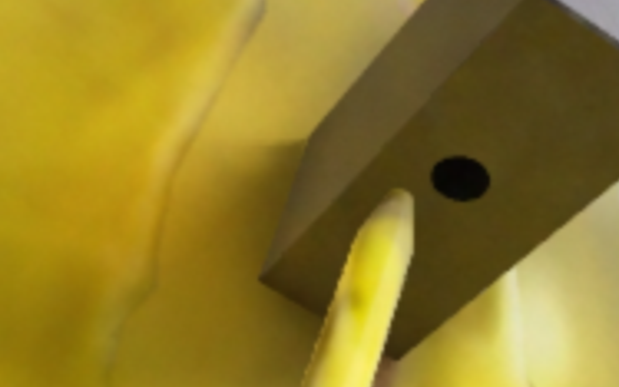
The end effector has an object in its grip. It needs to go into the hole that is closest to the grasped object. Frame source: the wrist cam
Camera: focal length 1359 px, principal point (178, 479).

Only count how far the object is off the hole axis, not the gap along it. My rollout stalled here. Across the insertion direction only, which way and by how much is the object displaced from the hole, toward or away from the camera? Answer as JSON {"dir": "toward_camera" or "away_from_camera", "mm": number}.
{"dir": "toward_camera", "mm": 7.9}

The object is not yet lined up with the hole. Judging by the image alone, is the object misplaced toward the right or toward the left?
Toward the left

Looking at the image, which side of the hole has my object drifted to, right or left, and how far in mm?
Left, 7.8 mm

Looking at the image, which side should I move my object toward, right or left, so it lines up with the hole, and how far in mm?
Right, 7.8 mm

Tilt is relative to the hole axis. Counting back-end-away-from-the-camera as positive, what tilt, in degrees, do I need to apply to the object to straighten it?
10.2 degrees
